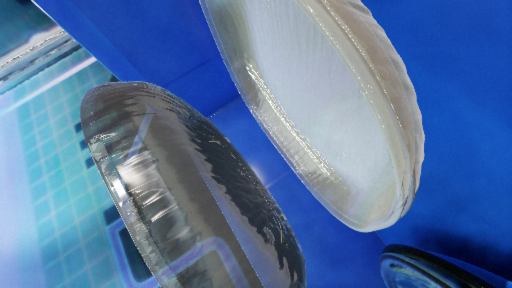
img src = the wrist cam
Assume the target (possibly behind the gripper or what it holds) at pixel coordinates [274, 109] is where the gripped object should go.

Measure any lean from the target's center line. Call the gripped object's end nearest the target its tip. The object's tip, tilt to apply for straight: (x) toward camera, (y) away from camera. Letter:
y
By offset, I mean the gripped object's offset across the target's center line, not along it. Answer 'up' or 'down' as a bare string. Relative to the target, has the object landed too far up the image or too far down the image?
down
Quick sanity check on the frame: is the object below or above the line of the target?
Below
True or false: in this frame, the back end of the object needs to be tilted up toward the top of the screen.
True
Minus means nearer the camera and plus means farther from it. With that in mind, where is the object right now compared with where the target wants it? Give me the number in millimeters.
+11.0 mm
